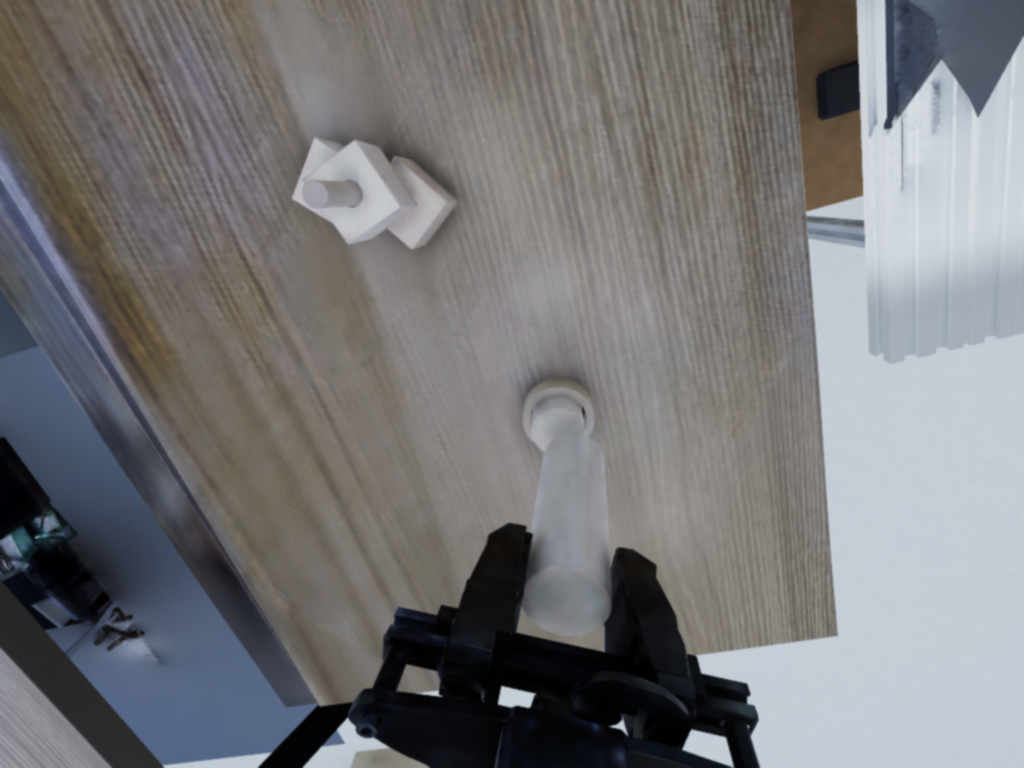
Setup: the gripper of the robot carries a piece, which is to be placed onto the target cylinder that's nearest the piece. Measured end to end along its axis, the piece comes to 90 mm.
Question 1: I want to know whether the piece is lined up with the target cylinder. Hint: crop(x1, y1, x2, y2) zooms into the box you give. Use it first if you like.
crop(470, 360, 770, 660)
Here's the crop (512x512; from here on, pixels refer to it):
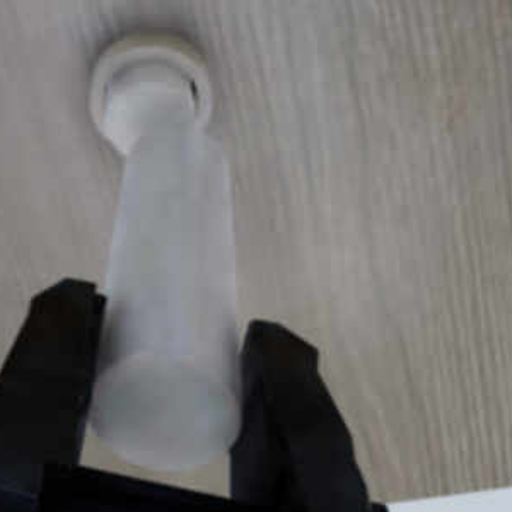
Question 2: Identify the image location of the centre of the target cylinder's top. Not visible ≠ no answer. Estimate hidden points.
[149, 123]
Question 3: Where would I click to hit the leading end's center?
[176, 169]
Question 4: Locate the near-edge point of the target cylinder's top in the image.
[147, 81]
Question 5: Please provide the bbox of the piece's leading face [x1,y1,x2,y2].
[125, 124, 228, 213]
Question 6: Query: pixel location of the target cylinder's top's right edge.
[196, 121]
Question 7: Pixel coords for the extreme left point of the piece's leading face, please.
[125, 170]
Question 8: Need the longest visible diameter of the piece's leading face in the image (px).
103
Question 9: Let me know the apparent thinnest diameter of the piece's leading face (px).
89
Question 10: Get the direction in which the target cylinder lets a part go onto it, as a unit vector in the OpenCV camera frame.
[0.08, -0.37, 0.93]
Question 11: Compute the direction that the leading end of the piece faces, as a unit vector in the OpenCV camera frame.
[0.15, -0.37, 0.92]
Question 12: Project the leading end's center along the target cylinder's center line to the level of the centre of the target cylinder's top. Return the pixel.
[173, 130]
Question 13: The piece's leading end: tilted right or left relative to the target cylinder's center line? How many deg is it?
4° right
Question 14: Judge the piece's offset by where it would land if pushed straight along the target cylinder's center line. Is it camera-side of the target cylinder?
No.
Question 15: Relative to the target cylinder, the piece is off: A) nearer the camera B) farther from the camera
B
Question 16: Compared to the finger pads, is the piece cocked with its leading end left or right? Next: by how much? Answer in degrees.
1° right
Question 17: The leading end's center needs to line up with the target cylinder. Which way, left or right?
Left
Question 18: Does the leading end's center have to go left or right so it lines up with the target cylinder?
Left
